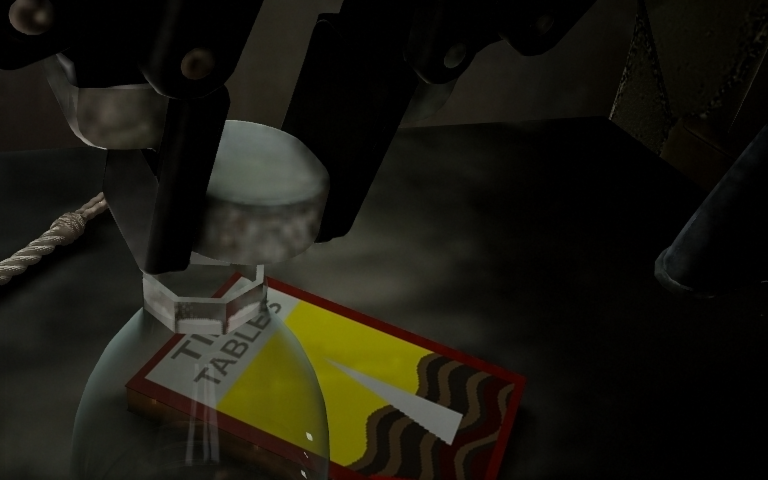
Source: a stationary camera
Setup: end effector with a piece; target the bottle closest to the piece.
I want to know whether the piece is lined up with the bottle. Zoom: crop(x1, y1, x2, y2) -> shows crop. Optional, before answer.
crop(40, 100, 370, 430)
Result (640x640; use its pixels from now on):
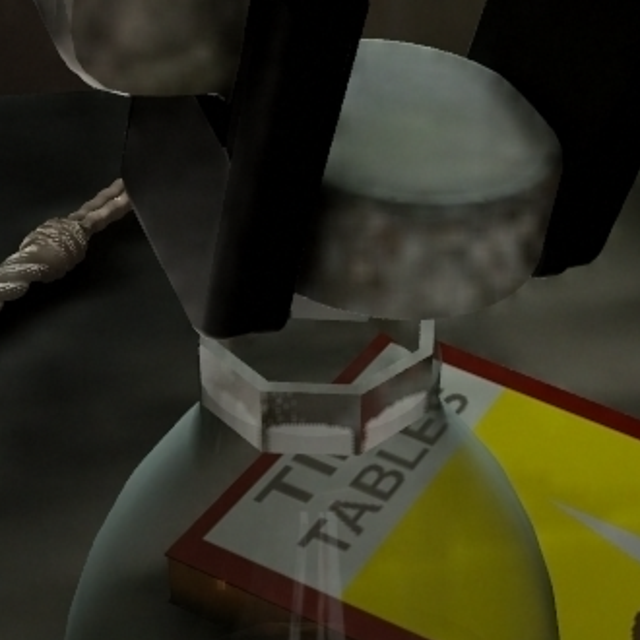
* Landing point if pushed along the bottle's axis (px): (380, 352)
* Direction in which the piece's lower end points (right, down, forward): [-0.26, 0.78, 0.57]
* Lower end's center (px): (387, 221)
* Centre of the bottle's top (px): (322, 318)
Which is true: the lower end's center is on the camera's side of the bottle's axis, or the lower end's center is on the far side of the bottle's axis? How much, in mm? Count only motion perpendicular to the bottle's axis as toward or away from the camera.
Camera's side, 5 mm
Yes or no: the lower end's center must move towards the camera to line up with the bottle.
No
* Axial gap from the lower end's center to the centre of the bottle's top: 16 mm
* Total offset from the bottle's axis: 8 mm
